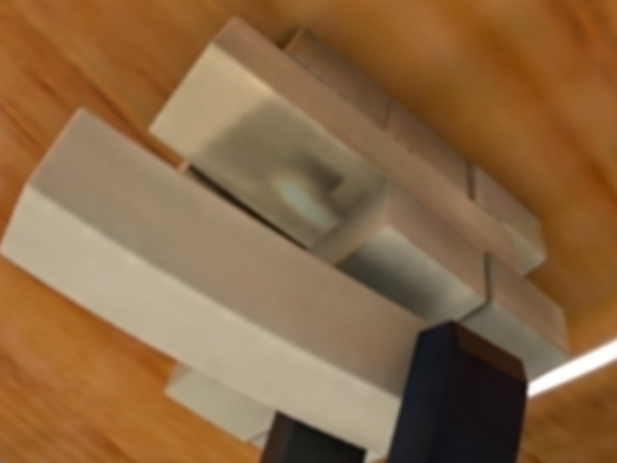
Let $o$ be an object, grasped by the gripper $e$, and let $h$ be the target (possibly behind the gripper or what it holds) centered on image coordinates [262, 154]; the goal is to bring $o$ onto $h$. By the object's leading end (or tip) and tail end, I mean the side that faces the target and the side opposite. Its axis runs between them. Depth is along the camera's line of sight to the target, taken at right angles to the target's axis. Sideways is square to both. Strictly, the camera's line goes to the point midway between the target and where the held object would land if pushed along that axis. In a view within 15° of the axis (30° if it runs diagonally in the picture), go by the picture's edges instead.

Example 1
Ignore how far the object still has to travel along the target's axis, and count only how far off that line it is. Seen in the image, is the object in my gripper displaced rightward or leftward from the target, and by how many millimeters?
Rightward, 9.2 mm
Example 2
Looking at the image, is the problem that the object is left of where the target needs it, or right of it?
It's right of it.
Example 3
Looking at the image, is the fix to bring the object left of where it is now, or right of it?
The fix is to bring it left.
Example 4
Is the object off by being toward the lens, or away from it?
Away from the lens, 4.0 mm.
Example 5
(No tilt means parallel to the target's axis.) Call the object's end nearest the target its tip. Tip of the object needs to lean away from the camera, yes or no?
Yes
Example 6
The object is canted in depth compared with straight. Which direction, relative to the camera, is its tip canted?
Toward the camera
